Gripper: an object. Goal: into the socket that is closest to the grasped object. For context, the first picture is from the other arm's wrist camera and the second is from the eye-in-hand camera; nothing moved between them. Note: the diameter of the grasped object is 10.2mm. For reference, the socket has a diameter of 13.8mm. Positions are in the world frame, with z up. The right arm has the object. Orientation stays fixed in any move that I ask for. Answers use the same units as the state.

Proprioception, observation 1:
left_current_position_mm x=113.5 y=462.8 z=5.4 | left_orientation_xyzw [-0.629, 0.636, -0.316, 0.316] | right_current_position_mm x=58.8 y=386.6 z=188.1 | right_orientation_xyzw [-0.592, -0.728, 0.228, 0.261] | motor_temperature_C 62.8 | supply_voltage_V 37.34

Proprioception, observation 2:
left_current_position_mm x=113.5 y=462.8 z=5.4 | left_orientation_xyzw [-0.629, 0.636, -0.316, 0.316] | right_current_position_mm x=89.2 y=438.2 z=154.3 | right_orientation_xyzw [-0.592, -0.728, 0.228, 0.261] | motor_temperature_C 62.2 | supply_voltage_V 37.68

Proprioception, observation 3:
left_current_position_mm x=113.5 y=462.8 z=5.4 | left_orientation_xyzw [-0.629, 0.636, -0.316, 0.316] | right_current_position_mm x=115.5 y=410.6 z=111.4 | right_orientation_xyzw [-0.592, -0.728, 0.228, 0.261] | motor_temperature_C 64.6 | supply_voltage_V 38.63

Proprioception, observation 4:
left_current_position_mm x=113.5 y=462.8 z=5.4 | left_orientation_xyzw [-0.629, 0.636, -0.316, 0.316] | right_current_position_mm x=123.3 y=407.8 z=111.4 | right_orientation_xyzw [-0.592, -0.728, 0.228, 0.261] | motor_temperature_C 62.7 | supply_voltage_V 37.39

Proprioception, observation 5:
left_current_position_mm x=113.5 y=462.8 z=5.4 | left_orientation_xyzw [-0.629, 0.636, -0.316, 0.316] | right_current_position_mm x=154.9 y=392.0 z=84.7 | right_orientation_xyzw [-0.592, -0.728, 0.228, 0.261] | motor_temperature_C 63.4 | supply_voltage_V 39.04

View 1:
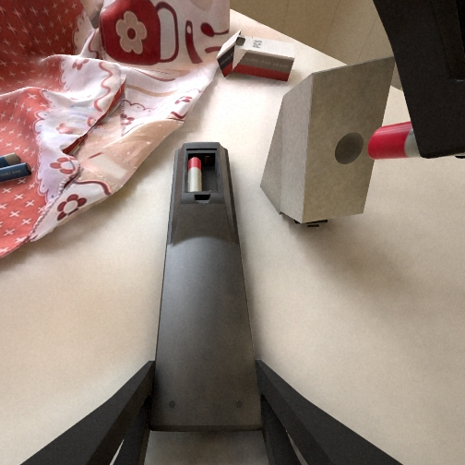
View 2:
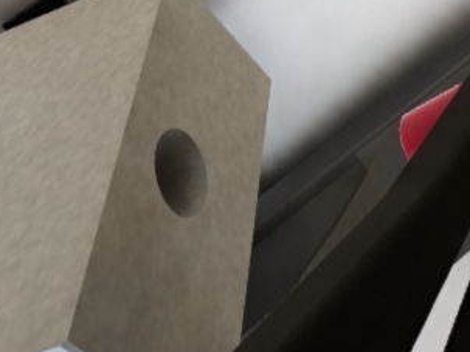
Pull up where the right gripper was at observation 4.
x=123.3 y=407.8 z=111.4
